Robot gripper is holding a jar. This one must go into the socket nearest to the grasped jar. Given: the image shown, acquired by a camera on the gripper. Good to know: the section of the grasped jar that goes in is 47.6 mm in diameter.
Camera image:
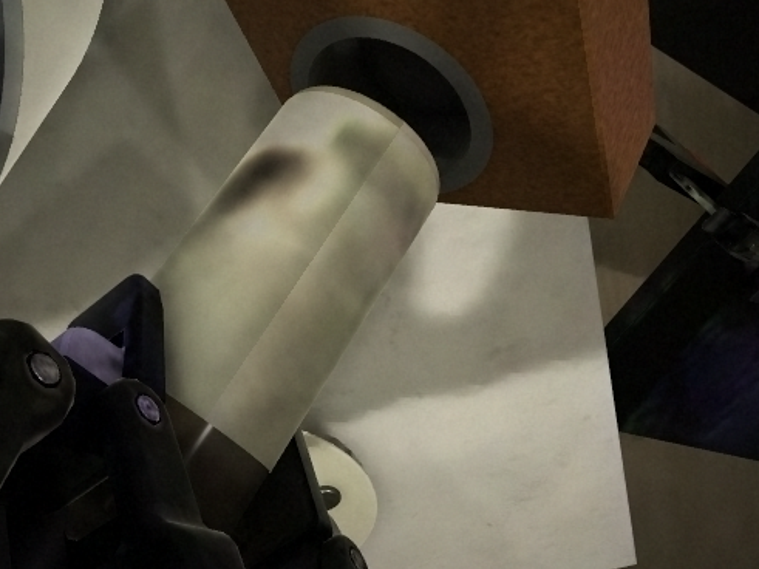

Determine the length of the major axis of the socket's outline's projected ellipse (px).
180 px

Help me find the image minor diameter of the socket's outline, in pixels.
121 px

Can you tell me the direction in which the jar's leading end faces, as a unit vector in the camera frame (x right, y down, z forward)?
[0.54, -0.78, 0.32]

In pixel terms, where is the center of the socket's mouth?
(385, 115)

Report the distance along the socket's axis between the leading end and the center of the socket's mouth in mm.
13.7 mm

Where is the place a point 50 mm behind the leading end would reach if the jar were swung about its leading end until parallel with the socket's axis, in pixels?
(261, 297)

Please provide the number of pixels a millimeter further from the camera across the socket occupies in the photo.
2.5

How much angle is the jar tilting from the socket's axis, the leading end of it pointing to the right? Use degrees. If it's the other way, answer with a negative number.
1

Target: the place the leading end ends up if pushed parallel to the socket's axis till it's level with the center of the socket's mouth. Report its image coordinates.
(386, 116)

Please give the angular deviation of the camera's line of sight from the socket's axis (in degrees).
50°

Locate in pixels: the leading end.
(363, 150)

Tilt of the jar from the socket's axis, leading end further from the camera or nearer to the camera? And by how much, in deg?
nearer, 5°

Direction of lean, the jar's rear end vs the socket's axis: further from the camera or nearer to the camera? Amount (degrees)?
further, 5°

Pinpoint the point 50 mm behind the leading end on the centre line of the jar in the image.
(255, 300)

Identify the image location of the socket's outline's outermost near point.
(424, 58)
